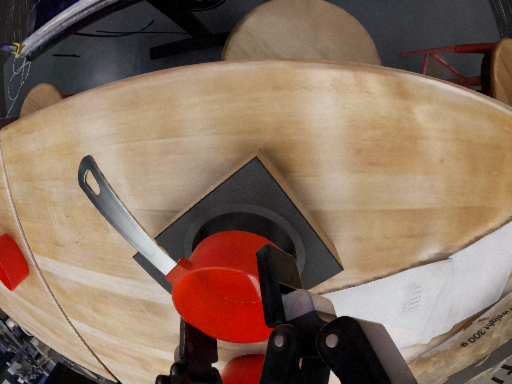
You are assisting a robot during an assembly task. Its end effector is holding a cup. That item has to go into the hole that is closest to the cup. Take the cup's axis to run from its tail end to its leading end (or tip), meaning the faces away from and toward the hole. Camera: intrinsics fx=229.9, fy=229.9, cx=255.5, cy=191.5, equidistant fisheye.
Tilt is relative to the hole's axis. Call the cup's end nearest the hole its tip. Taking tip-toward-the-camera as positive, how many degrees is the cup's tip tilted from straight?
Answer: 3 degrees
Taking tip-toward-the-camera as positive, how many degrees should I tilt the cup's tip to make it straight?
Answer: -3 degrees
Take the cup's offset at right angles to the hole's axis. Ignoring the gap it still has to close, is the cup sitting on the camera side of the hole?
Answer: No
